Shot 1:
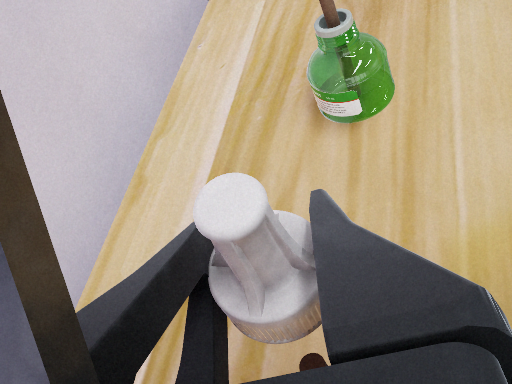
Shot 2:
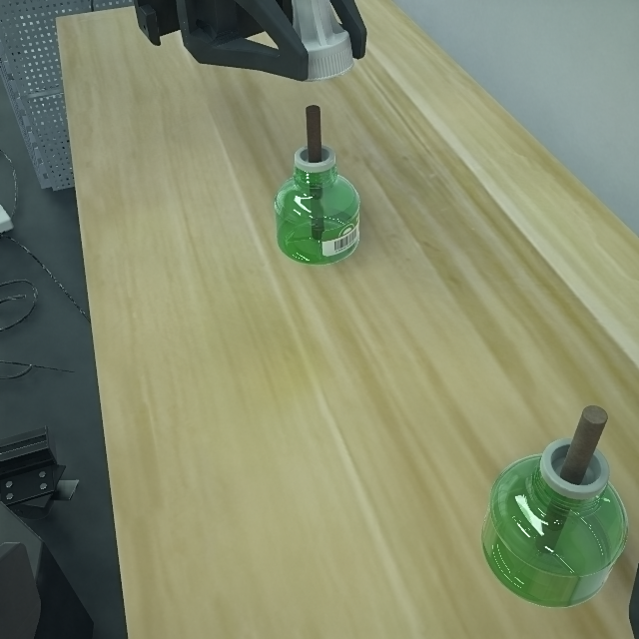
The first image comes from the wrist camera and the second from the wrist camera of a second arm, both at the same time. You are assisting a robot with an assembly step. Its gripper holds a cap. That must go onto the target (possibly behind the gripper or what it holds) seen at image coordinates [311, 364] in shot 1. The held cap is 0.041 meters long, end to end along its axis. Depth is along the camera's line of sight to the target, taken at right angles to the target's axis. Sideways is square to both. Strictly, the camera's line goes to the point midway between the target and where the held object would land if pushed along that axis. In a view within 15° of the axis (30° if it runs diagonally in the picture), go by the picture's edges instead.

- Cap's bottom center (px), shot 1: (279, 286)
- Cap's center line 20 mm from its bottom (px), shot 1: (257, 250)
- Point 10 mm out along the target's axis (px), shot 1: (300, 347)
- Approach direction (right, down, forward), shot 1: [0.36, 0.64, 0.68]
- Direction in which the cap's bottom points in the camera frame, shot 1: [0.28, 0.53, 0.80]
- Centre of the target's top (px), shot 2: (312, 108)
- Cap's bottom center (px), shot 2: (322, 69)
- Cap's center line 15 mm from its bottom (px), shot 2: (316, 36)
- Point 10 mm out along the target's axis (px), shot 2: (312, 88)
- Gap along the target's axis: 23.5 mm
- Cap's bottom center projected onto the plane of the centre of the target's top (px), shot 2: (323, 116)
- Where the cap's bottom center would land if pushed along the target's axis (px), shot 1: (307, 331)
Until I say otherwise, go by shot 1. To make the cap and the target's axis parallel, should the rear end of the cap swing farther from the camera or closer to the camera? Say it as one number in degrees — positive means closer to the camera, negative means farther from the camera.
-11
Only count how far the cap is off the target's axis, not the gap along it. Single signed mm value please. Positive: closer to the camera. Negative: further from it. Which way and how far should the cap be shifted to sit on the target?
9.3
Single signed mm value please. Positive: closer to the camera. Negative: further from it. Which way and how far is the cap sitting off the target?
-9.3
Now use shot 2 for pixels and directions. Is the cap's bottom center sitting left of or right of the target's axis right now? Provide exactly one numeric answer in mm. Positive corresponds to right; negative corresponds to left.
5.1
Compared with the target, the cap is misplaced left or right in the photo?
Right
